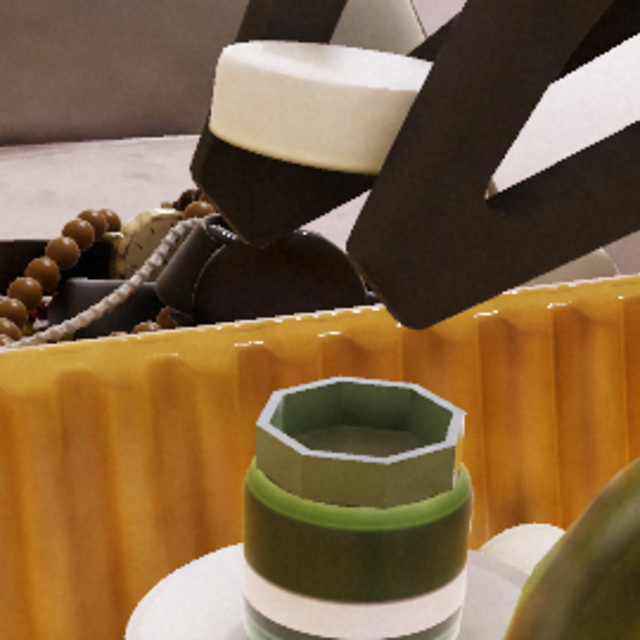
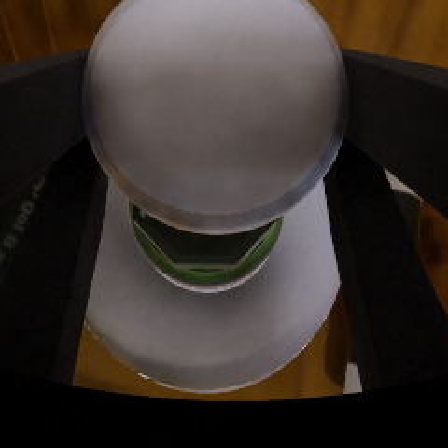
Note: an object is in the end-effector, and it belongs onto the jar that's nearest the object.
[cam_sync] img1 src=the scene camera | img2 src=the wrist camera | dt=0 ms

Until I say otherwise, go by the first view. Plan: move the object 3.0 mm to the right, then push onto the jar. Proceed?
No. Swing the object's top 5° to the left and 4° nearer to the camera, pivoting on its leading end. Then make that move, and push it straight on.
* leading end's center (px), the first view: (346, 147)
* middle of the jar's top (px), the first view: (362, 416)
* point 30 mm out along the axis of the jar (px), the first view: (370, 183)
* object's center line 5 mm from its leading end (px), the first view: (351, 104)
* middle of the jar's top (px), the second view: (205, 188)
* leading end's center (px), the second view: (214, 102)
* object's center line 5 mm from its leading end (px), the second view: (214, 92)
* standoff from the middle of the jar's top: 34.2 mm
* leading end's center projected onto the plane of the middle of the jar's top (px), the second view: (216, 174)
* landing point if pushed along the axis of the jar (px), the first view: (338, 415)
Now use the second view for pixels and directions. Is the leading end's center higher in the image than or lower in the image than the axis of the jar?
higher
